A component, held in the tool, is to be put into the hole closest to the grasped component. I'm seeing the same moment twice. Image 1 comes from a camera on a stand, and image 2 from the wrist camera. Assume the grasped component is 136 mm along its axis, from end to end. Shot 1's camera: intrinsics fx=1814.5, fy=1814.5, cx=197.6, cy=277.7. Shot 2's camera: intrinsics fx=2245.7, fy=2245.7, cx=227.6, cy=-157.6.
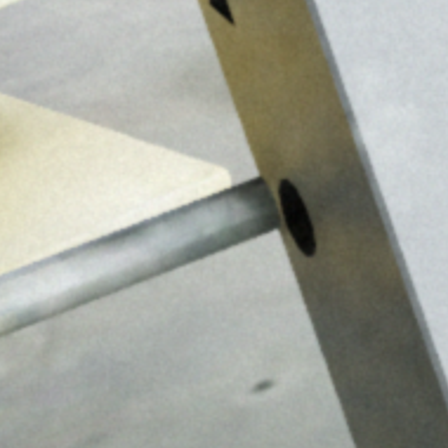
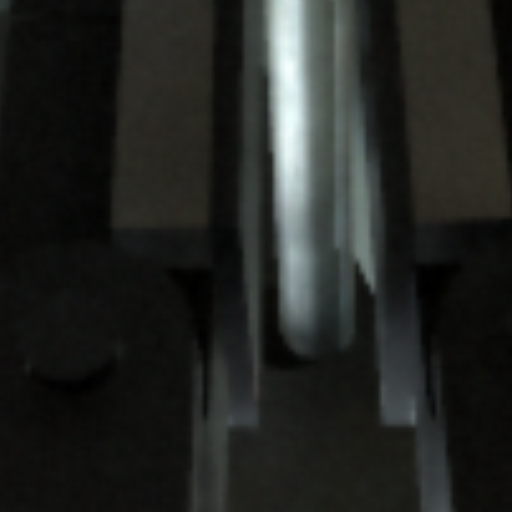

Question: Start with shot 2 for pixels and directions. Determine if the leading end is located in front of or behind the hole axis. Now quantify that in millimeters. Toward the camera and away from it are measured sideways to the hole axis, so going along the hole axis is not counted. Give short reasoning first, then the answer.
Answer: Shot 2: leading end at (317, 329), hole at (286, 326)
Shot 1: leading end at (268, 202), hole at (296, 218)
Let g be the gap along the axis, d the offset away from shot 2's camera, and s the offset to the right in shot 2
s ≈ 2.5 mm
In shot 2 it looks -0.3 mm out along the axis: 0.6 g + 0.8 d - 0.01 s = -0.3
In shot 1 it looks 2.2 mm out along the axis: 0.96 g + 0.1 d + 0.27 s = 2.2
Solving: g = 1.8 mm, d = -1.7 mm
Final answer: in front, 1.7 mm
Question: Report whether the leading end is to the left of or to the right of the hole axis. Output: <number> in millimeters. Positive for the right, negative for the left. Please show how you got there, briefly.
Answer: Leading end at (317, 329), hole at (286, 326)
Gap along the axis ≈ 1.7 mm
Pushed straight in, it lands at (318, 342)
Its miss has a component of 31.1 px to the right
Scale that way ≈ 12.47 px/mm
Offset = 31.1 / 12.47 = 2.5 mm
Final answer: 2.5
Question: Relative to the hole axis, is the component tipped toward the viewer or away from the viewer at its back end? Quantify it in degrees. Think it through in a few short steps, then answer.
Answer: If it were straight, the component would be seen about 37° from end-on
It's seen about 38° from end-on
Its back end leans 38 - 37 = 1° away from the viewer, so its leading end points toward the viewer
Final answer: away, 1 deg
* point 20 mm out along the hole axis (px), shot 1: (112, 287)
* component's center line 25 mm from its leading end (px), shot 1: (37, 291)
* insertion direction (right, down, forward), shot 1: [0.91, -0.34, 0.23]
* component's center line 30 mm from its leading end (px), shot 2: (308, 64)
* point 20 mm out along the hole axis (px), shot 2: (276, 162)
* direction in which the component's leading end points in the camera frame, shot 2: [0.05, 0.76, 0.64]
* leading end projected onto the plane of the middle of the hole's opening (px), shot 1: (283, 196)
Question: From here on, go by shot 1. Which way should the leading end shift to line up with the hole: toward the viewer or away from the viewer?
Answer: toward
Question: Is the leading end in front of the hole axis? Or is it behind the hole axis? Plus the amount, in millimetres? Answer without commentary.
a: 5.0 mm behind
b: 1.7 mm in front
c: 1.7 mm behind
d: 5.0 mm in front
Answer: c
